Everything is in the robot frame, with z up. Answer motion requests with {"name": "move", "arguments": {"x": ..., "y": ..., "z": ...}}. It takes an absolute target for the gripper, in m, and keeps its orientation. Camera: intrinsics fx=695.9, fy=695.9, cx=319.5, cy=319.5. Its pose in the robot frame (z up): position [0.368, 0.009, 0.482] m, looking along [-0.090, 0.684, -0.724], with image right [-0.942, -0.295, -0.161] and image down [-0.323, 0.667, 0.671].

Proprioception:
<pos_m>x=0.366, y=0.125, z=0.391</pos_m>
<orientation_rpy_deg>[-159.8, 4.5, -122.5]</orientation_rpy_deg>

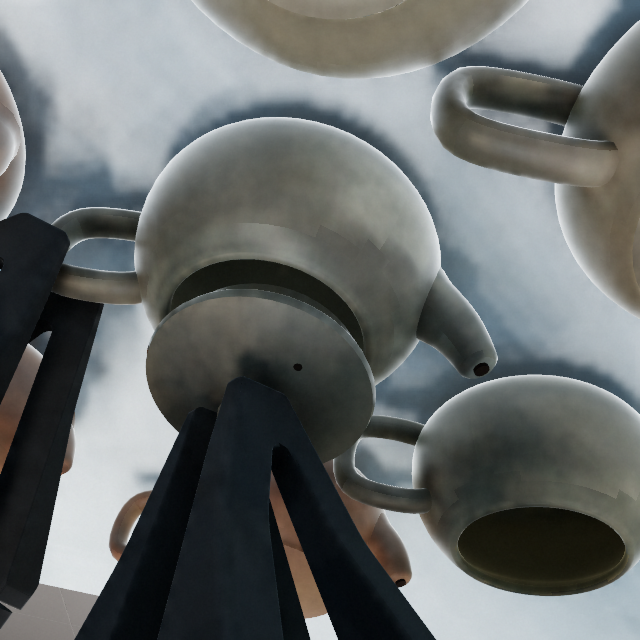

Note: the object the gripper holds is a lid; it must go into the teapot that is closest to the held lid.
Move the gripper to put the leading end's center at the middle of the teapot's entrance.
{"name": "move", "arguments": {"x": 0.368, "y": 0.121, "z": 0.388}}
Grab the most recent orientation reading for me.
[-159.8, 4.5, -122.5]
